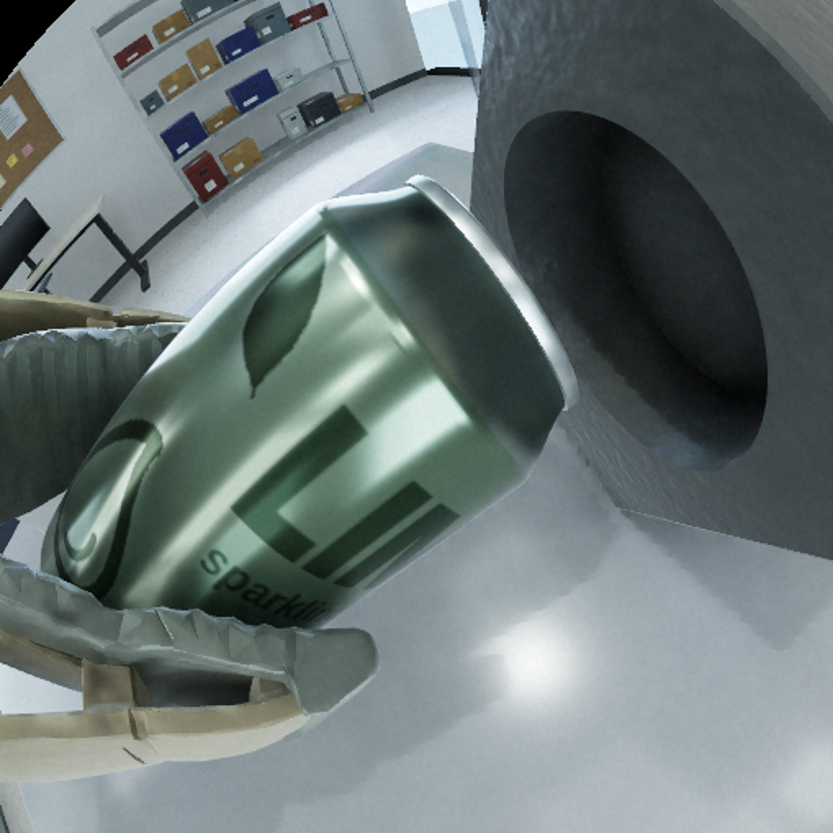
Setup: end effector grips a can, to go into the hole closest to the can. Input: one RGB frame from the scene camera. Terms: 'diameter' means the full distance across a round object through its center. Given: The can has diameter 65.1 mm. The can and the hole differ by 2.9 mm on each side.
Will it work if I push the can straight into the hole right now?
Not yet. Swing the can's tail end 6° toward the top of the picture and 7° to the near side, pivoting on its leading end. Move the can 12 mm toward the bottom of the picture and 10 mm to the near side. Then push it straight in.

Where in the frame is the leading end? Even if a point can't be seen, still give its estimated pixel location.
[494, 290]

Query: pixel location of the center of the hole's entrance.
[607, 304]

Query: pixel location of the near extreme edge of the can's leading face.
[515, 266]

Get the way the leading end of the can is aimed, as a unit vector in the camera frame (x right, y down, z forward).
[0.81, -0.59, -0.02]

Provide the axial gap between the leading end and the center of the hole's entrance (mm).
15 mm

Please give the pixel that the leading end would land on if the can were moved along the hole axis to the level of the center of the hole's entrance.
[557, 259]
